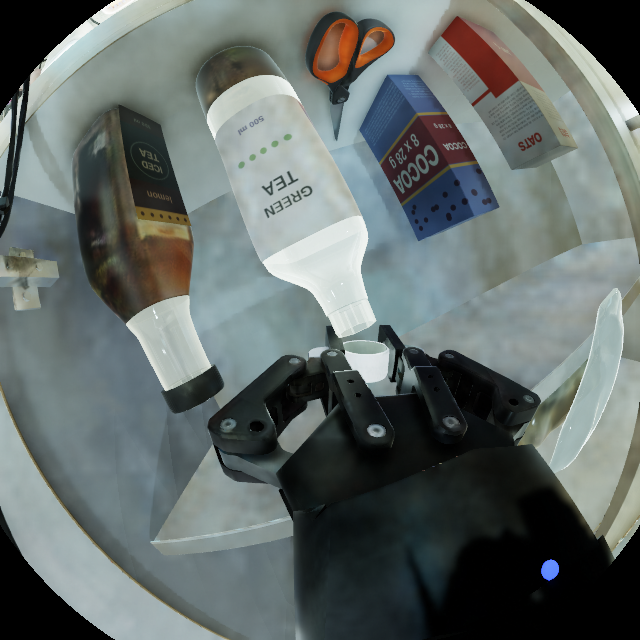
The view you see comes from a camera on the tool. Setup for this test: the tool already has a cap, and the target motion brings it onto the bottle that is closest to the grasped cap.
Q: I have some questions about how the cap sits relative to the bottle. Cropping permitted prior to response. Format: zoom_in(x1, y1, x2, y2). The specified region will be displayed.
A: zoom_in(310, 280, 410, 380)
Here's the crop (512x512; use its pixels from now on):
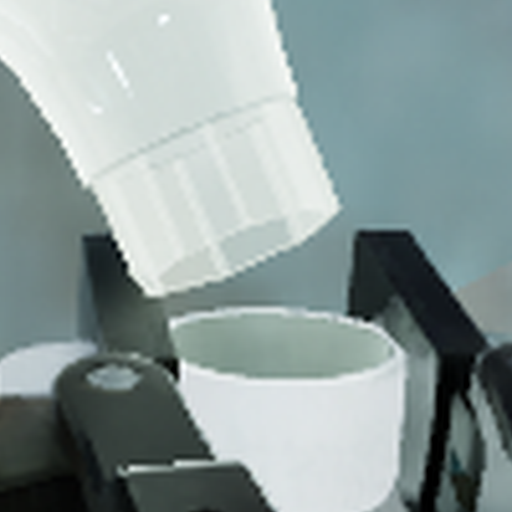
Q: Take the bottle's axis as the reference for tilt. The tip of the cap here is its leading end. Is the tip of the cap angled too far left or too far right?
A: Too far right
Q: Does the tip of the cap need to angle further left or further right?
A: Further left
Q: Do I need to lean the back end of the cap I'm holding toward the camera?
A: Yes.
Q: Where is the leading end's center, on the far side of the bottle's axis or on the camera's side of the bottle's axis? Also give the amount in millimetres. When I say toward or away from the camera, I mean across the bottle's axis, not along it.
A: Can't tell exactly from this view: somewhere between 4 mm to the camera's side and 10 mm to the far side. A closer look or another angle would help.
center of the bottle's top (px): (237, 248)
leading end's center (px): (276, 343)
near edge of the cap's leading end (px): (290, 385)
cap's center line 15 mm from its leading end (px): (270, 464)
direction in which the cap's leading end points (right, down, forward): [0.00, -0.98, -0.19]
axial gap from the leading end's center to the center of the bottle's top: 12 mm
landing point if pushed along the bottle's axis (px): (237, 248)
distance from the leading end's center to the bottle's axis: 0 mm
